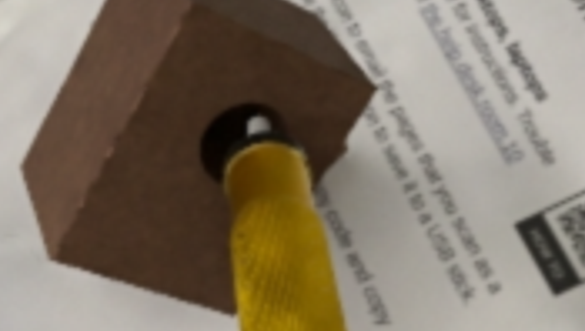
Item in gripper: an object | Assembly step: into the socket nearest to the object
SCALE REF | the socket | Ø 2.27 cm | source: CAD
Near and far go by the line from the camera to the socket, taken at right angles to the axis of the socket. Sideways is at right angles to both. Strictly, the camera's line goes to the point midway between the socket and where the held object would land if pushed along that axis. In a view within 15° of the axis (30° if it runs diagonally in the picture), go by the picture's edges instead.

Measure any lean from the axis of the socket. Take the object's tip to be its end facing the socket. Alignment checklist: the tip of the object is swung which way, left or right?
right
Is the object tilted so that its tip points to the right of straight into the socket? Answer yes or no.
yes
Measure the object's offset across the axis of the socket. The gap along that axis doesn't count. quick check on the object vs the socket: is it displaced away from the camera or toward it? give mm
toward the camera, 4 mm
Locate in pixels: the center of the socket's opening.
(245, 146)
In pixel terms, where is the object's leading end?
(258, 125)
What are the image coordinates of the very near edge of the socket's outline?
(223, 111)
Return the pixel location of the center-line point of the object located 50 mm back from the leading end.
(279, 251)
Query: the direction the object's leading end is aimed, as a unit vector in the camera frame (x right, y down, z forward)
[-0.14, -0.65, 0.75]
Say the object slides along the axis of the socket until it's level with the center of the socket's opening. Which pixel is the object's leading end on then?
(257, 123)
